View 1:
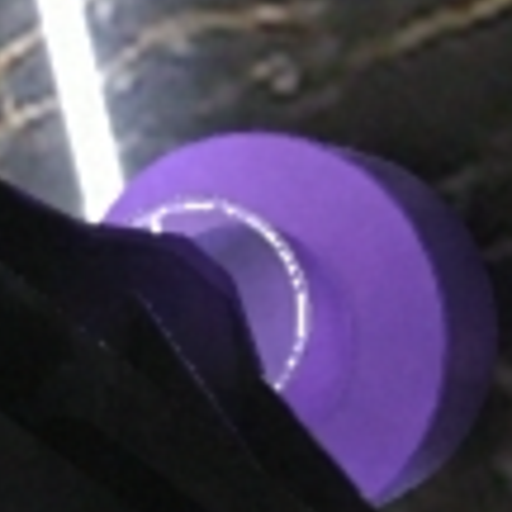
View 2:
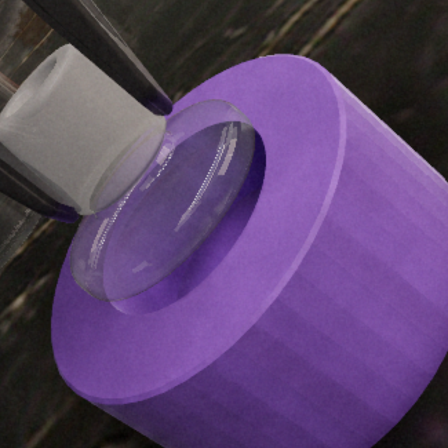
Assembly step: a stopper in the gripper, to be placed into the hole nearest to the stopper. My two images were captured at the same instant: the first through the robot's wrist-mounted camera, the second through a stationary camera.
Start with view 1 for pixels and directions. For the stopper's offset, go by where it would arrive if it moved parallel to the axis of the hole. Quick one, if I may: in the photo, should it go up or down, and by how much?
Down, 5.4 mm
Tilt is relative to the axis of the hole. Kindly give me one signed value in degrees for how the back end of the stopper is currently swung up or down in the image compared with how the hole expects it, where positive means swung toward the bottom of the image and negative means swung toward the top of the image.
+8°
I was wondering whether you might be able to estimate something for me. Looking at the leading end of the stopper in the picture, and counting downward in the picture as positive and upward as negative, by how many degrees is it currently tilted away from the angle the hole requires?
-8°
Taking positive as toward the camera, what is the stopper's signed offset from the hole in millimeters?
-3.6 mm
